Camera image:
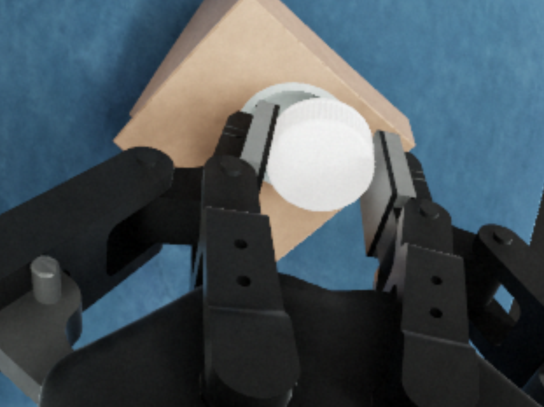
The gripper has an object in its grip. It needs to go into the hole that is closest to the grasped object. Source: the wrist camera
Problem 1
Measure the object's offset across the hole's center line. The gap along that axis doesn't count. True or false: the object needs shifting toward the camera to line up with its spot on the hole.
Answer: False
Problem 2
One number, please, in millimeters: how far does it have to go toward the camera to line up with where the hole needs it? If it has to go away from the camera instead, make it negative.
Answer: -9.7 mm
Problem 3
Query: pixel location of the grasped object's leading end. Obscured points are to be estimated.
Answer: (320, 145)
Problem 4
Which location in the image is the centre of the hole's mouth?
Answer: (295, 139)
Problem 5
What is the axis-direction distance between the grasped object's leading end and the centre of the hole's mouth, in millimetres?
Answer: 20.4 mm
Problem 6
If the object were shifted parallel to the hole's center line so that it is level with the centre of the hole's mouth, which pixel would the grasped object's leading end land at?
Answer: (322, 117)
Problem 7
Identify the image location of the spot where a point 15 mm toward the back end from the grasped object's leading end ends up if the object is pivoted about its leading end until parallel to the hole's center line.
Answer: (319, 169)
